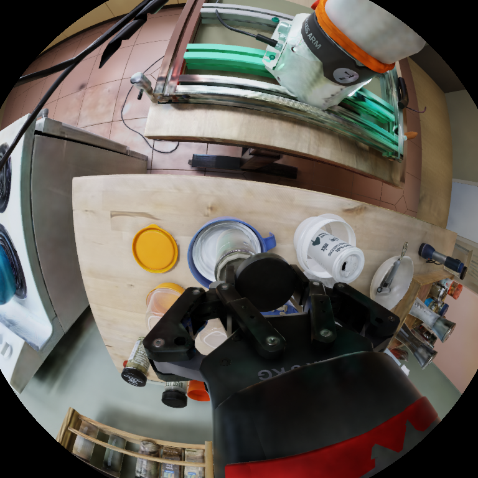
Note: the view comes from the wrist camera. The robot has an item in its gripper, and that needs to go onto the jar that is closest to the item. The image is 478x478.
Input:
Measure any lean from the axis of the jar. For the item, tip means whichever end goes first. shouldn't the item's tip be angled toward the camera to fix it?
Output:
yes
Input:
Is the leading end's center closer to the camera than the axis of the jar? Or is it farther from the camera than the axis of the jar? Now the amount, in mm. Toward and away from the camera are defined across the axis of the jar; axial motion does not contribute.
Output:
1.4 mm closer
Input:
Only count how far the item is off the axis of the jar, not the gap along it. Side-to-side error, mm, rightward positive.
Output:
19.2 mm
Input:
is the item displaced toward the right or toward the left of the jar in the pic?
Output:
toward the right
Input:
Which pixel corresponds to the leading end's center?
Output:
(263, 280)
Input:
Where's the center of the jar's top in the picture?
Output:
(240, 277)
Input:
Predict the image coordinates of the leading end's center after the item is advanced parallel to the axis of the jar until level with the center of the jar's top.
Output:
(259, 270)
